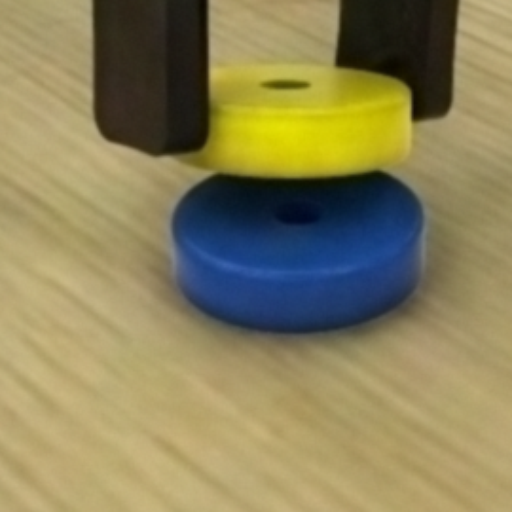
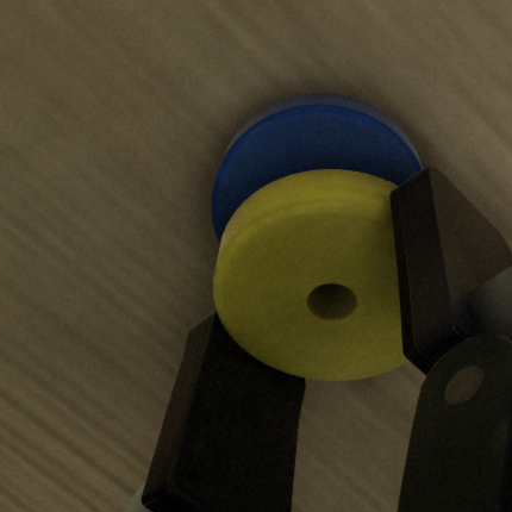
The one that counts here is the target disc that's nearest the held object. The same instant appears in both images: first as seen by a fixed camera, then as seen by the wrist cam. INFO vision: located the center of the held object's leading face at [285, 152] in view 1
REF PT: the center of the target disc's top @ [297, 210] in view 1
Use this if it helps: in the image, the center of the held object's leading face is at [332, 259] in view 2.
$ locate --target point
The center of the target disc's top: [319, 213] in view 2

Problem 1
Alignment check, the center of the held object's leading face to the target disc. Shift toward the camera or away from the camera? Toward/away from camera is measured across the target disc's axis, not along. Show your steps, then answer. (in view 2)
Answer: View 2: leading end at [332, 259], target disc at [319, 213]
View 1: leading end at [285, 152], target disc at [297, 210]
Let g be the gap along the axis, d the offset away from view 2's camera, and s the offset to the right in view 2
s ≈ 2.5 mm
In view 2 it looks 7.4 mm out along the axis: 0.37 g + 0.93 d - 0.02 s = 7.4
In view 1 it looks 8.7 mm out along the axis: 0.88 g + 0.47 d + 0.09 s = 8.7
Solving: g = 6.8 mm, d = 5.3 mm
Final answer: Toward
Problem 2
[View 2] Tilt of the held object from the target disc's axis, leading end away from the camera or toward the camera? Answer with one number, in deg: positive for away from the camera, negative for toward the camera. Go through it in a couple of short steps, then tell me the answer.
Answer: If it were straight, the held object would be seen about 25° from end-on
It's seen about 40° from end-on
Its rear end leans 40 - 25 = 15° away from the camera, so its leading end points toward the camera
Final answer: -15
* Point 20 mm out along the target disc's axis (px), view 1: [293, 87]
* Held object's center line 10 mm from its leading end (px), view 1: [286, 86]
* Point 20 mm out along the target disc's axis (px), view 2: [315, 263]
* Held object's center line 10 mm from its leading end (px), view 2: [331, 301]
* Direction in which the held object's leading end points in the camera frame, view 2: [0.06, -0.58, 0.82]
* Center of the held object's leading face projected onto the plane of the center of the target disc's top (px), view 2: [332, 242]
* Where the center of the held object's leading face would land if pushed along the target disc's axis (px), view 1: [286, 193]
